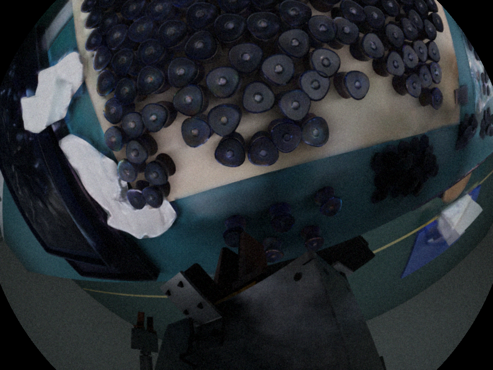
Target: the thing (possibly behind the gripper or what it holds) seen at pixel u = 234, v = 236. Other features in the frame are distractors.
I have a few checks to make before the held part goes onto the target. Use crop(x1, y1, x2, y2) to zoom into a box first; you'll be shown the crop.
crop(180, 170, 280, 270)
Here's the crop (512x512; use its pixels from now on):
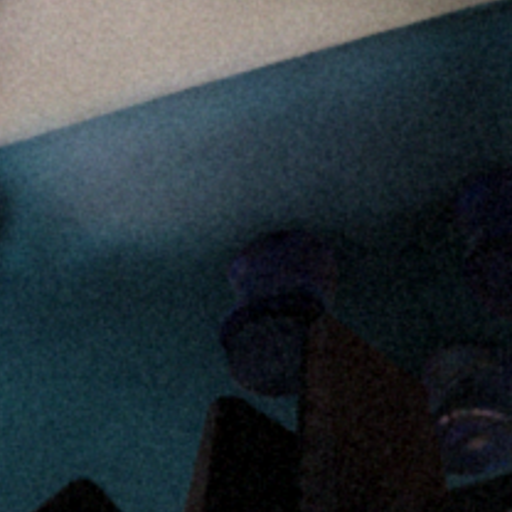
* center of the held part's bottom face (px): (278, 357)
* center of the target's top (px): (279, 342)
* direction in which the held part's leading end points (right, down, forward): [0.01, -0.38, 0.92]
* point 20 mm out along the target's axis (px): (271, 420)
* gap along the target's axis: 0.47 cm
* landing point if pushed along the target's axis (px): (279, 340)

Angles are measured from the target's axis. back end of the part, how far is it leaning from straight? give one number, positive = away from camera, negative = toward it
-6°

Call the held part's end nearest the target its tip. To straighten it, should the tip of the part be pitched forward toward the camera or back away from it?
The tip should be pitched forward toward the camera.

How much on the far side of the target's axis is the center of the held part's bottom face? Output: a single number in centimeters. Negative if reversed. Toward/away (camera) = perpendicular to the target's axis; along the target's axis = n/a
-0.04
